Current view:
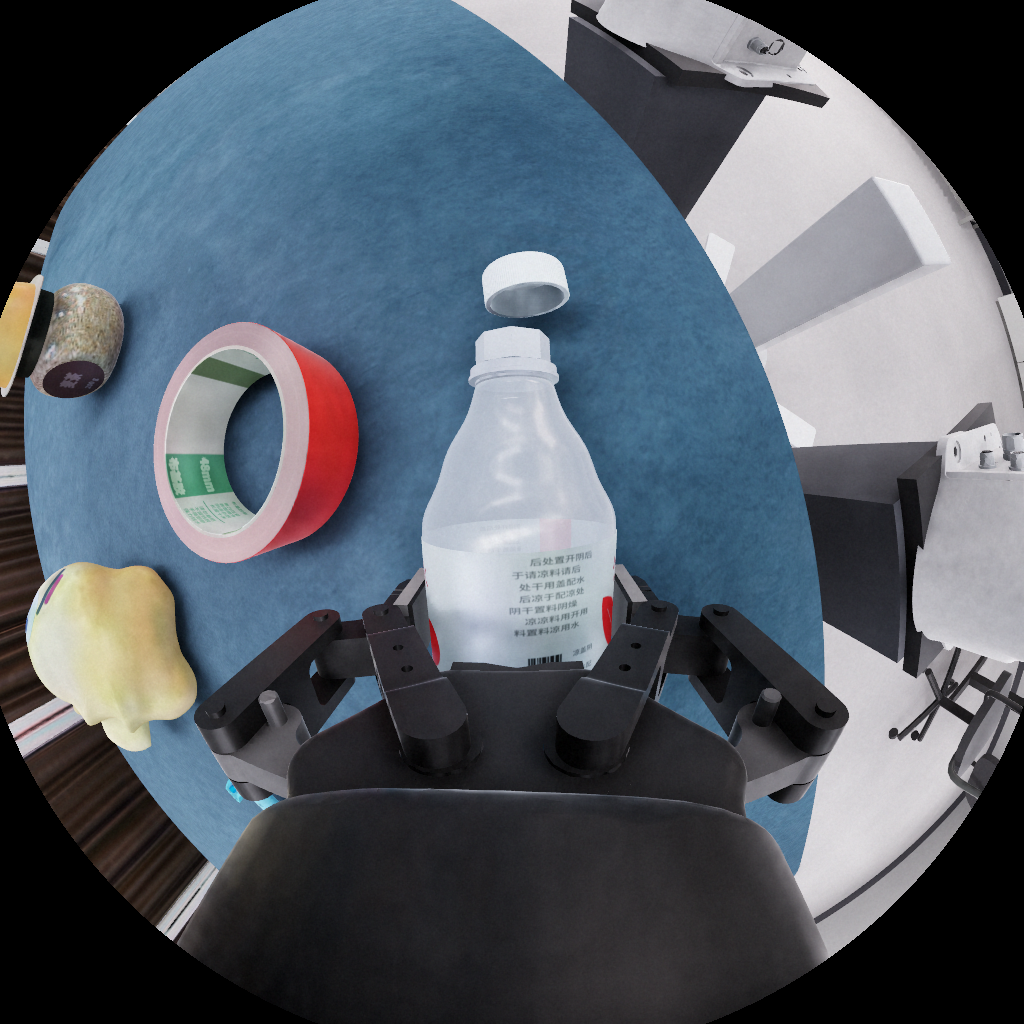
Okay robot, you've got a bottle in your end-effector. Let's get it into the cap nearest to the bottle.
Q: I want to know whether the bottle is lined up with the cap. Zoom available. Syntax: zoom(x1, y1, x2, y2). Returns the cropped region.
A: zoom(310, 140, 670, 500)
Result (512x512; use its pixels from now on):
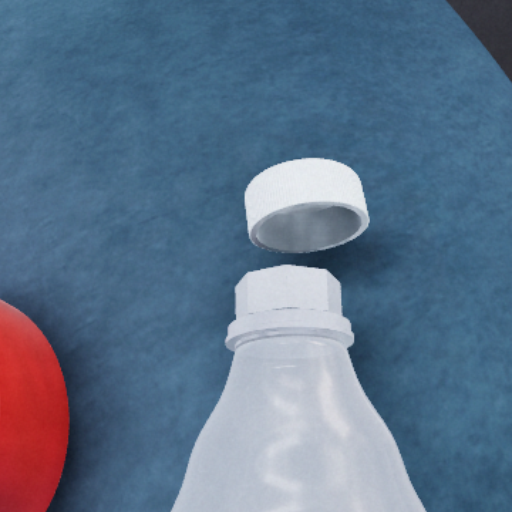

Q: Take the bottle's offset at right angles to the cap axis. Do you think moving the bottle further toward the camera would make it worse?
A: Yes

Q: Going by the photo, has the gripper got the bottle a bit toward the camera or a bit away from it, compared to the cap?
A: A bit toward the camera, 1.6 mm.

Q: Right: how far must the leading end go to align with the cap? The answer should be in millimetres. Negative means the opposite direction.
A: 7.7

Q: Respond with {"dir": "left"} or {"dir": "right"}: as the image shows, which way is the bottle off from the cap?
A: {"dir": "left"}

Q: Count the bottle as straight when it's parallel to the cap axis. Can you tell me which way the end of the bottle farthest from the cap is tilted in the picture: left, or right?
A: Left

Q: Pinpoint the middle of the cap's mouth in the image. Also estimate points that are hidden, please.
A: (309, 229)

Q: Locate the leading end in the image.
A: (287, 283)

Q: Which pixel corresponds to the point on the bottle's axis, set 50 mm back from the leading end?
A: (294, 478)

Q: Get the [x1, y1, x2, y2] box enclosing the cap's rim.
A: [256, 204, 361, 250]

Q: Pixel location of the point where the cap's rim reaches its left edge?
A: (256, 237)

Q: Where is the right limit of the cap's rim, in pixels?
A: (361, 223)

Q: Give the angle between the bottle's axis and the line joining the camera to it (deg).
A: 70 deg

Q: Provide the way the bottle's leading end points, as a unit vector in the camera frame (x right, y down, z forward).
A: [-0.03, -0.99, -0.11]

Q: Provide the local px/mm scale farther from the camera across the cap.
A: 1.6

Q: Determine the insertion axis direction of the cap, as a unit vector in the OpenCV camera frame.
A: [-0.13, -0.99, -0.10]

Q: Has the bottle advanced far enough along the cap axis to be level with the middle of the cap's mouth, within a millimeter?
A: No

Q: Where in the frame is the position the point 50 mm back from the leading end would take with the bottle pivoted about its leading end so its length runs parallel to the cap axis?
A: (315, 476)

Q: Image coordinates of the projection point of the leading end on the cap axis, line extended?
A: (318, 281)

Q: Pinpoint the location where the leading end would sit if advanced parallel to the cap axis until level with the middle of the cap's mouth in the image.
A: (279, 231)
